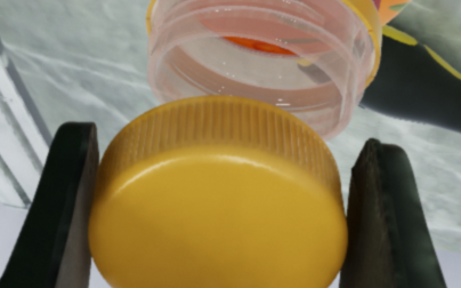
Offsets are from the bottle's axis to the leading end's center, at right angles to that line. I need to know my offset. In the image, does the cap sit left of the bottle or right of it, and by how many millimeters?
Left of it, 0.8 mm
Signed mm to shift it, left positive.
-0.8 mm
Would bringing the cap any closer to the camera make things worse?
No
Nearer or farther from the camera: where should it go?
nearer
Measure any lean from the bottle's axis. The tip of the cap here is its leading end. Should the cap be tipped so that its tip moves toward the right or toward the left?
Its tip should move toward the right.
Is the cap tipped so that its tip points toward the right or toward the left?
Its tip points toward the left.
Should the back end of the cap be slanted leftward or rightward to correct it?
It should be slanted leftward.
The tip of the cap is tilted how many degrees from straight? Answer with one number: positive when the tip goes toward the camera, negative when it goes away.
-23°
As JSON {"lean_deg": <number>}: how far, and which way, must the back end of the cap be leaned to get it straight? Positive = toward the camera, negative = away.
{"lean_deg": -23}
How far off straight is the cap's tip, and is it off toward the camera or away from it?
23°, away from the camera
